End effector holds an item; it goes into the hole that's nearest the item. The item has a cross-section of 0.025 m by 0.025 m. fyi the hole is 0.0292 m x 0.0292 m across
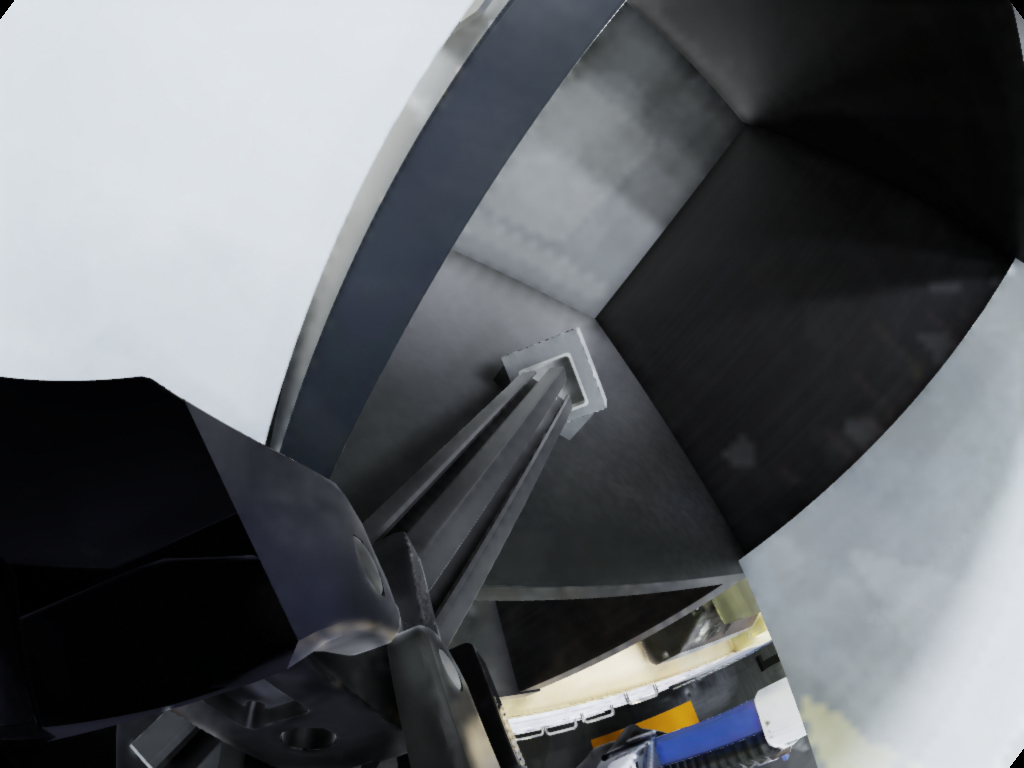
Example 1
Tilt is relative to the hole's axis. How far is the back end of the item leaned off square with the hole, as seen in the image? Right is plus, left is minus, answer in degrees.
-4°
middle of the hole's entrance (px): (553, 387)
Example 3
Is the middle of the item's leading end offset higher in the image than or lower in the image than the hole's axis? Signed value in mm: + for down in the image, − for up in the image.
-0.2
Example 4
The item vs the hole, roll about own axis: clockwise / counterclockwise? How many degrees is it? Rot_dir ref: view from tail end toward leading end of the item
clockwise, 11 degrees
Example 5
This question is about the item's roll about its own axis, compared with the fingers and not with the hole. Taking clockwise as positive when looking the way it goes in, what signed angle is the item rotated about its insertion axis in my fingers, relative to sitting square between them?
9°
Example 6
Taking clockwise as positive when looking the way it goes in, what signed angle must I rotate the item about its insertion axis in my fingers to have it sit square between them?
-9°
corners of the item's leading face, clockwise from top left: (520, 372), (564, 365), (573, 409), (529, 415)
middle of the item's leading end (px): (546, 391)
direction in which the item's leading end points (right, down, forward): [0.29, -0.28, 0.92]
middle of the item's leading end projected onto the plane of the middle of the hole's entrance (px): (550, 387)
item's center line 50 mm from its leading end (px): (522, 424)
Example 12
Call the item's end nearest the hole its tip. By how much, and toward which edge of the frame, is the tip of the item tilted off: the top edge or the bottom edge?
8° toward the top edge
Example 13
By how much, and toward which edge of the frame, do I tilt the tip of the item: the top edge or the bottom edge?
8° toward the bottom edge
